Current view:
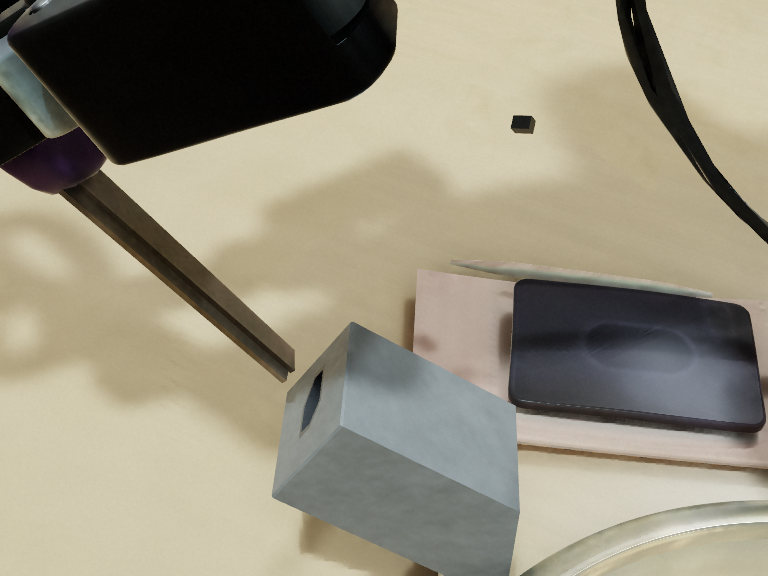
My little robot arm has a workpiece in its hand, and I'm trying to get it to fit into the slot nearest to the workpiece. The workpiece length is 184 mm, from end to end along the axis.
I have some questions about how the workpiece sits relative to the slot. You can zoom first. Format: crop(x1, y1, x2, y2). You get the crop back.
crop(110, 280, 350, 520)
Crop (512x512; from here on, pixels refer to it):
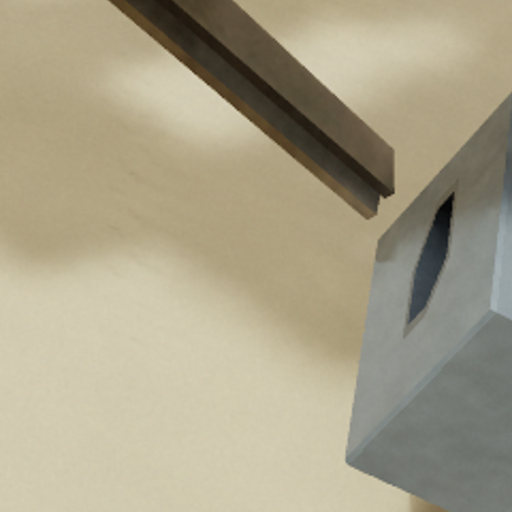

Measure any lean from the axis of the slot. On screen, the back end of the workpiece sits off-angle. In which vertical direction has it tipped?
Up

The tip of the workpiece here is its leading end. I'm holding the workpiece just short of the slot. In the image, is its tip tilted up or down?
Down

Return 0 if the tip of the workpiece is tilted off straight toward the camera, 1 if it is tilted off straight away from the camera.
1

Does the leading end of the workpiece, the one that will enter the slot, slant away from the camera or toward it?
away

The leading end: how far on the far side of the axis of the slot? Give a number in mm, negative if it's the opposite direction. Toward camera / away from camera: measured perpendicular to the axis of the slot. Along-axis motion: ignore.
5.0

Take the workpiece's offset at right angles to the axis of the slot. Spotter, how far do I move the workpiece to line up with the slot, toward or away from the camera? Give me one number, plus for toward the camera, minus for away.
+5.0 mm
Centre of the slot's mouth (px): x=431, y=257
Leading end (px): x=386, y=189
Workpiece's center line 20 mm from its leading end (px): x=260, y=78
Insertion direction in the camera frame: [0.83, 0.44, 0.33]
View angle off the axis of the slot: 71°
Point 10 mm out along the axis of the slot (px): x=351, y=218
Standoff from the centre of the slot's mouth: 6.4 mm
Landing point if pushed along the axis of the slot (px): x=436, y=214
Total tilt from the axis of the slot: 17°
